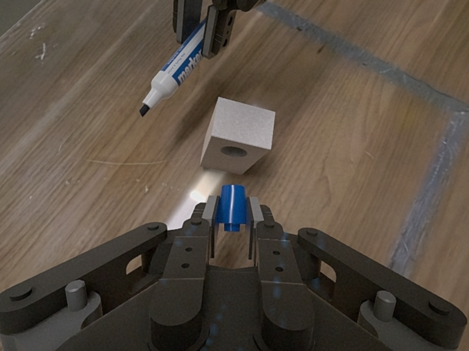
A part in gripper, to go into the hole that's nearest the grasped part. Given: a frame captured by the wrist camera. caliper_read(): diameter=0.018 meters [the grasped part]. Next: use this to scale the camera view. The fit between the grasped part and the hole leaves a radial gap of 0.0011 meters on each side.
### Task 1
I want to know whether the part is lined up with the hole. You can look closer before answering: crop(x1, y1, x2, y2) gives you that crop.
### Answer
crop(150, 100, 330, 280)
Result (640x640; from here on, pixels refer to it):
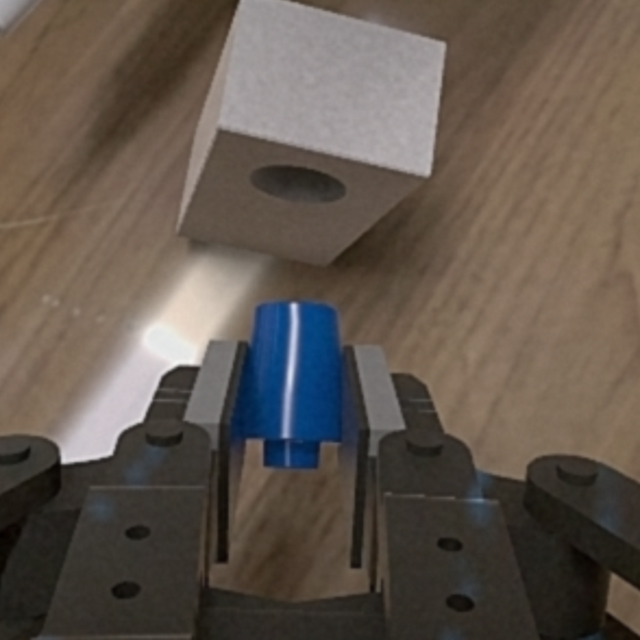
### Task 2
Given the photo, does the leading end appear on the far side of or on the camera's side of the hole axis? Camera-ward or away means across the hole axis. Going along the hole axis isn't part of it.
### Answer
camera's side
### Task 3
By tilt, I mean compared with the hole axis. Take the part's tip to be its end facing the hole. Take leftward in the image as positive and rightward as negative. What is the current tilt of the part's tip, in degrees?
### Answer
6°
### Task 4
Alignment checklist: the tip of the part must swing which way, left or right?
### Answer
right
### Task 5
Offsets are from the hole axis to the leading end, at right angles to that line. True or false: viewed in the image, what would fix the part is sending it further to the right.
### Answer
False
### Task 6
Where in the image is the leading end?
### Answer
(297, 308)
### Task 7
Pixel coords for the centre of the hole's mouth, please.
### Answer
(297, 185)
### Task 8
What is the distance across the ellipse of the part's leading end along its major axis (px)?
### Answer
85 px
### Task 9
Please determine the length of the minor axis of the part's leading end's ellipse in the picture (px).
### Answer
15 px
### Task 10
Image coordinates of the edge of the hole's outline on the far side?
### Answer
(295, 201)
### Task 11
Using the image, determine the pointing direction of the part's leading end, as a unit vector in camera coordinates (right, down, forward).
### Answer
[0.04, -0.97, 0.22]
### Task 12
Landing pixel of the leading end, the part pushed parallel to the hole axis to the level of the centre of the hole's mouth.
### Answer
(319, 163)
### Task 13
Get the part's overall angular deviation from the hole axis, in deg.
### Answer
7 degrees
